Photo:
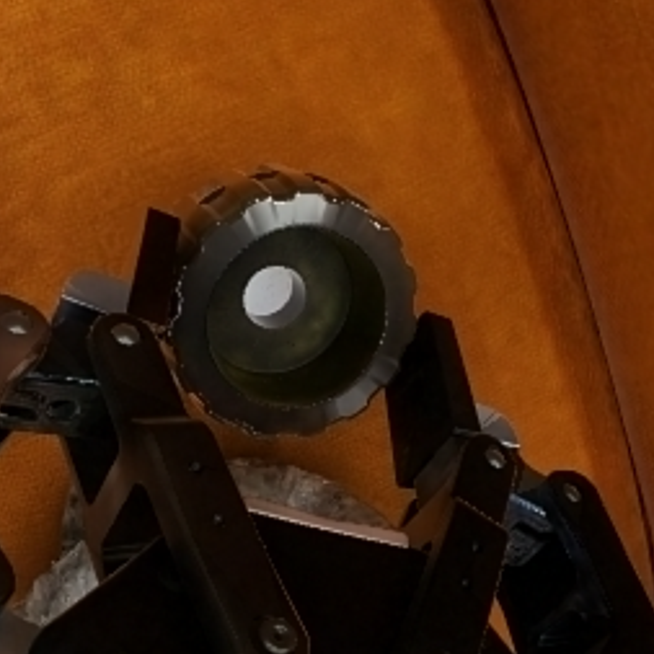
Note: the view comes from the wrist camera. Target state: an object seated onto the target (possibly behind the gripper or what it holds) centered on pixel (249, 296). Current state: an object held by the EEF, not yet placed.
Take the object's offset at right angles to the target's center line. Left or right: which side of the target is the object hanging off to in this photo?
right
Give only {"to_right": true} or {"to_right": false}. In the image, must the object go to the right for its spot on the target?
{"to_right": false}
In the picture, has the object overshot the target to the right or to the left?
It has overshot to the right.
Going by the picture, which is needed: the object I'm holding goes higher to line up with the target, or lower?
lower
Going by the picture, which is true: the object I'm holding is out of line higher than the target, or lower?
higher
